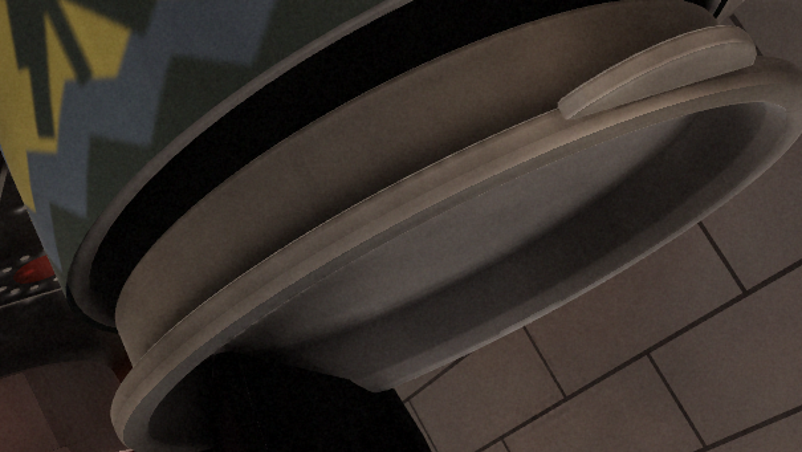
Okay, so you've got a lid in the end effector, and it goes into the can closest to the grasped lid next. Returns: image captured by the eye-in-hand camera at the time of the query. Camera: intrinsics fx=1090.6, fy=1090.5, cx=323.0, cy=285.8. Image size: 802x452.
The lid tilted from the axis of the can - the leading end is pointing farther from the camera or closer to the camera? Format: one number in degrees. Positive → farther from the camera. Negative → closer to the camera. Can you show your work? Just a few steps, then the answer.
If it were straight, the lid would be seen about 75° from end-on
It's seen about 74° from end-on
Its rear end leans 75 - 74 = 1° closer to the camera, so its leading end points farther from the camera
Final answer: 1

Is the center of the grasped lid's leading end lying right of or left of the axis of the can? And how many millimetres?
left, 0.8 mm

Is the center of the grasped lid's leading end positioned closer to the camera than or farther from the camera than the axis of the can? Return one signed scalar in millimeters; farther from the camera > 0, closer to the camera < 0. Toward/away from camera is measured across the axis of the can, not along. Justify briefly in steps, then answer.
Leading end at (417, 201), can at (407, 162)
Gap along the axis ≈ 2.6 mm
Pushed straight in, it lands at (404, 177)
Its miss has a component of 11.1 px farther from the camera
Scale that way ≈ 3.21 px/mm
Offset = 11.1 / 3.21 = 3.5 mm
Final answer: 3.5
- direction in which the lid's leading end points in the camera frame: [-0.42, -0.88, 0.25]
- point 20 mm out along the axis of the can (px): (516, 364)
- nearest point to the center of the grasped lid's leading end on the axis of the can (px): (420, 188)
